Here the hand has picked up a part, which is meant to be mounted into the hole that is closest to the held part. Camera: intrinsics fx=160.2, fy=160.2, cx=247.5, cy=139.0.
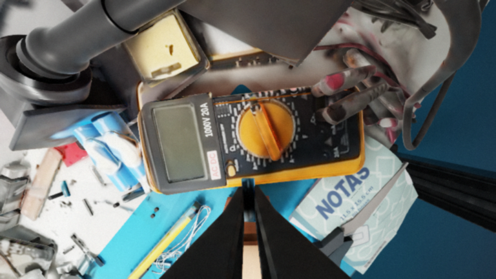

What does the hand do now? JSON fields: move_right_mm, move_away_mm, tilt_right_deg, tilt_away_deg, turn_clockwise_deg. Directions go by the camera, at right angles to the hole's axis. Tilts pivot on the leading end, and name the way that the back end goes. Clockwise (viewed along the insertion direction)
{"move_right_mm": -1.7, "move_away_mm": -1.8, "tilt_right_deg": -1, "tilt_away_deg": -13, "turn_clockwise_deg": -11}

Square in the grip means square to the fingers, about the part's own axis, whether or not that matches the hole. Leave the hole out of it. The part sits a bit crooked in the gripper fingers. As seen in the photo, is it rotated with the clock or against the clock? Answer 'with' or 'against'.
with

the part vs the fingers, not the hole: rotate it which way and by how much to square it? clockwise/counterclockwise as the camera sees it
counterclockwise, 12.6°

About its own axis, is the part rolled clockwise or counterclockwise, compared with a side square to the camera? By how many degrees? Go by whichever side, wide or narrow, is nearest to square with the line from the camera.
12.8 deg clockwise

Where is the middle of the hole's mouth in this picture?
(248, 237)

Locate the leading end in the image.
(249, 221)

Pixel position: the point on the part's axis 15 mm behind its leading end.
(248, 198)

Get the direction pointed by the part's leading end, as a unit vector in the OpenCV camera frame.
[0.04, 0.99, -0.12]

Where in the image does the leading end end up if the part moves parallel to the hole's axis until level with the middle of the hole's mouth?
(250, 235)

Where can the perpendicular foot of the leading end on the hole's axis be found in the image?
(247, 223)

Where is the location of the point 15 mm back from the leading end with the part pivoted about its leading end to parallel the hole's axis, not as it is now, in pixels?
(248, 200)

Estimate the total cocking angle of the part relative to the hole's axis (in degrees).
12.7
